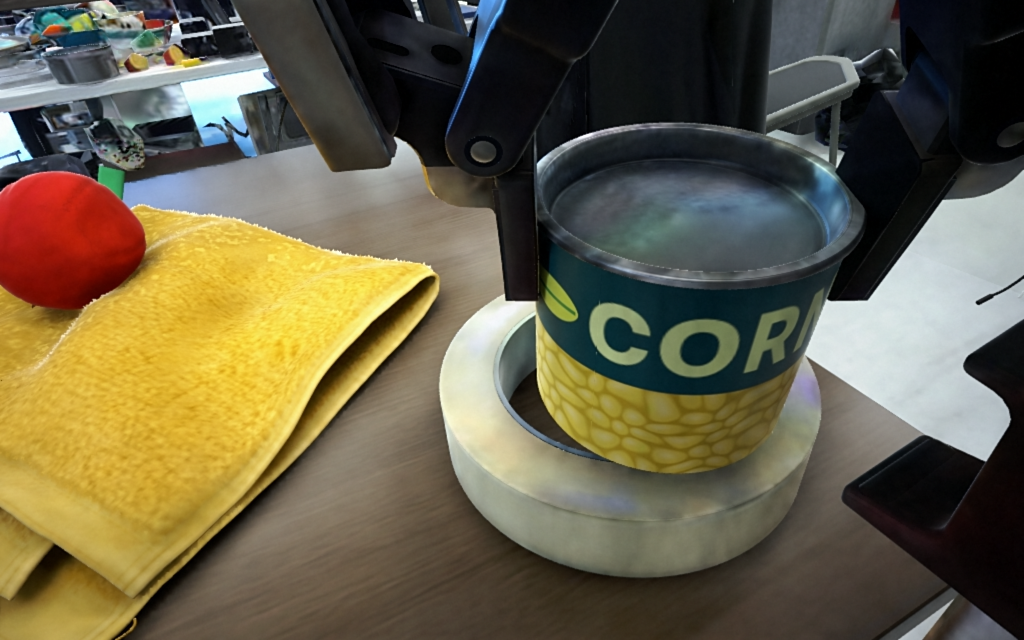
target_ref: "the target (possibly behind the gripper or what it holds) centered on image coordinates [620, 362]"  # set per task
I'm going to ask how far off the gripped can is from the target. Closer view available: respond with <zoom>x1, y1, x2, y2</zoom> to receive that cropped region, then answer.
<zoom>390, 10, 1020, 640</zoom>
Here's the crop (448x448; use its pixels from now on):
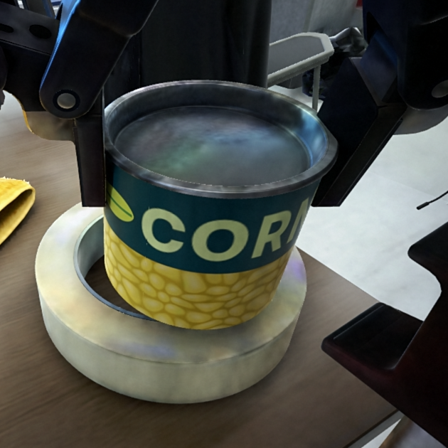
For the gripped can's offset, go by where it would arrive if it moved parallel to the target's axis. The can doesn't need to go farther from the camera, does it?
Yes, it does.
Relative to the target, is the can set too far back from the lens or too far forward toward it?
Too far forward toward the lens, 18.5 mm.
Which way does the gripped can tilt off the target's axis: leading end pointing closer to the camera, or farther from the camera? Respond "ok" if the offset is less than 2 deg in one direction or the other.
Farther
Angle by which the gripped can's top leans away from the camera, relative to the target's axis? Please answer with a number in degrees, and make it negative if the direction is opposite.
-4
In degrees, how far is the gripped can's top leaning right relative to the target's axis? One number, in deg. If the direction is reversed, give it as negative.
2
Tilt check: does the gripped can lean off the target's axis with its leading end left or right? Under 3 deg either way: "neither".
neither
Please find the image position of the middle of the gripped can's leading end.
[188, 259]
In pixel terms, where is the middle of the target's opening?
[164, 250]
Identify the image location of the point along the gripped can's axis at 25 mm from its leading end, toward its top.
[197, 207]
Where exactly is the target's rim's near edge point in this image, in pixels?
[155, 318]
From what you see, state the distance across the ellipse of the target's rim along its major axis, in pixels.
180
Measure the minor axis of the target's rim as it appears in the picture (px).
115
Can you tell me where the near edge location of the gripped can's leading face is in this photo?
[184, 329]
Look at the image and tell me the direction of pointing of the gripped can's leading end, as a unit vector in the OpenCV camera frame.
[0.04, 0.76, 0.65]
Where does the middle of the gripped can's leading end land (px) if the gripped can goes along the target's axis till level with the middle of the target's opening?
[185, 283]
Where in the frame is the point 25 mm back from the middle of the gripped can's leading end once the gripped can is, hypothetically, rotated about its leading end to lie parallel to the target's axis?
[194, 204]
